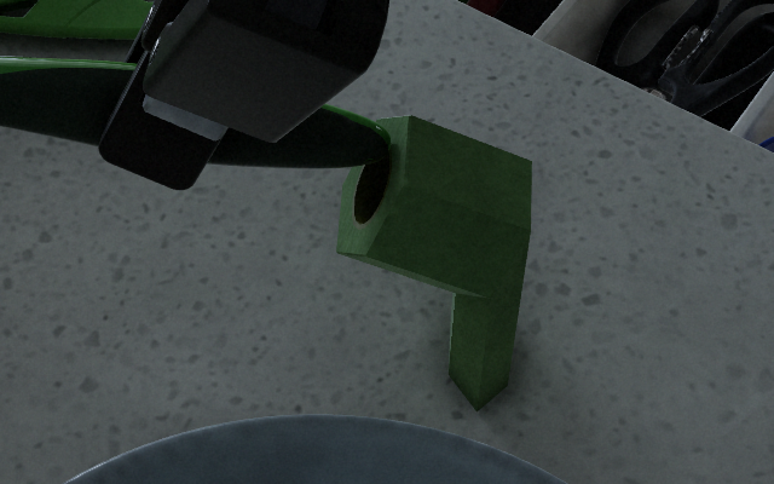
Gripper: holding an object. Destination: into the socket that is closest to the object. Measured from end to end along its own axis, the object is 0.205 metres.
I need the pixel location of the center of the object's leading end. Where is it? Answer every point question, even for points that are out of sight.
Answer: (390, 144)
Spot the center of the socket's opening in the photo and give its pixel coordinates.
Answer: (371, 185)
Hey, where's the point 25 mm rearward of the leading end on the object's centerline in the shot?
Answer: (281, 130)
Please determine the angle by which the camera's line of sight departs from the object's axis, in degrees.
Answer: 80
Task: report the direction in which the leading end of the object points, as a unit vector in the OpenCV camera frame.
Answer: [0.98, 0.12, 0.17]
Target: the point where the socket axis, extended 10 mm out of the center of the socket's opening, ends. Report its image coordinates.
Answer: (332, 171)
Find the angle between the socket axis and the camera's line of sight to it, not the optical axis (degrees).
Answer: 69
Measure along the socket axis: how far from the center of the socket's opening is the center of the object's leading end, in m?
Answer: 0.0005 m
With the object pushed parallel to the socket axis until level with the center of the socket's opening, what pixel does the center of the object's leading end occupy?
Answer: (392, 145)
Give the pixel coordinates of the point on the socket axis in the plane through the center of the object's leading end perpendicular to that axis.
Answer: (369, 184)
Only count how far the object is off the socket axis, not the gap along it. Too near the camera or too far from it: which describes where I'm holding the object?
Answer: Too near the camera.
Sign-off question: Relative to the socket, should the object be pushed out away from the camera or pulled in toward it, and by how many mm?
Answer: Out away from the camera, 4.2 mm
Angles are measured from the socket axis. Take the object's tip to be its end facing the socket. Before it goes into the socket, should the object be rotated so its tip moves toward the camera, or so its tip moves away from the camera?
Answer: It should be rotated so its tip moves away from the camera.
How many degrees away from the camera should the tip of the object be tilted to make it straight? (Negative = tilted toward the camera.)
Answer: 11°
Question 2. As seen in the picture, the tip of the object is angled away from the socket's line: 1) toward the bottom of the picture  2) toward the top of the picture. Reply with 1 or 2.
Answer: 2
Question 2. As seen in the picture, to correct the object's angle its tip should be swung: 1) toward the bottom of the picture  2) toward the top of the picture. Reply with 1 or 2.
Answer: 1
